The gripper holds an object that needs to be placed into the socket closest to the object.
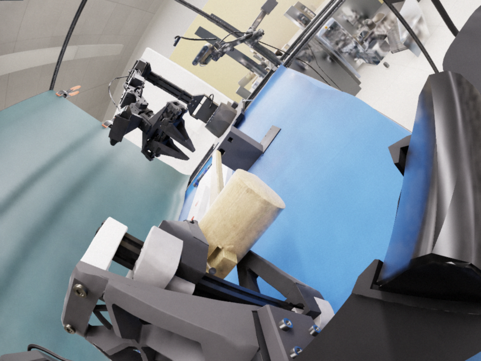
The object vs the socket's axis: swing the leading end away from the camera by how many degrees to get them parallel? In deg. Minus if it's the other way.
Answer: -15
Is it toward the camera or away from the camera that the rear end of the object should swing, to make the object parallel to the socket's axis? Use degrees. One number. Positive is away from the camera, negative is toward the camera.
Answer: 15
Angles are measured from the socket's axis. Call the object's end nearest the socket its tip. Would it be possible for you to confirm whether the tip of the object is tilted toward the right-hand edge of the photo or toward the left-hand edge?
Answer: It is tilted toward the left-hand edge.
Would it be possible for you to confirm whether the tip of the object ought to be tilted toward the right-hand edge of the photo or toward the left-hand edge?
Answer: It ought to be tilted toward the right-hand edge.
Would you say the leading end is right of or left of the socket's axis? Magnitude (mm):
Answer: left, 7.2 mm
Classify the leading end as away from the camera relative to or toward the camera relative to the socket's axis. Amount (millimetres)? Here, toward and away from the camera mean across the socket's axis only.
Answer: Hard to tell from this view: probably between 14.0 mm toward and 4.0 mm toward. A closer look or another angle would help.
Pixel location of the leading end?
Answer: (216, 154)
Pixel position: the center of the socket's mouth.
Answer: (221, 152)
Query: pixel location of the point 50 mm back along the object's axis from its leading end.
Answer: (216, 162)
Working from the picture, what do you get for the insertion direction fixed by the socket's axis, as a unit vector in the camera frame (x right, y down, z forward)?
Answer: [0.05, -0.56, 0.83]
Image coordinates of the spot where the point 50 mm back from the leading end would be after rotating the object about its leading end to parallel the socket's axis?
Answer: (212, 168)
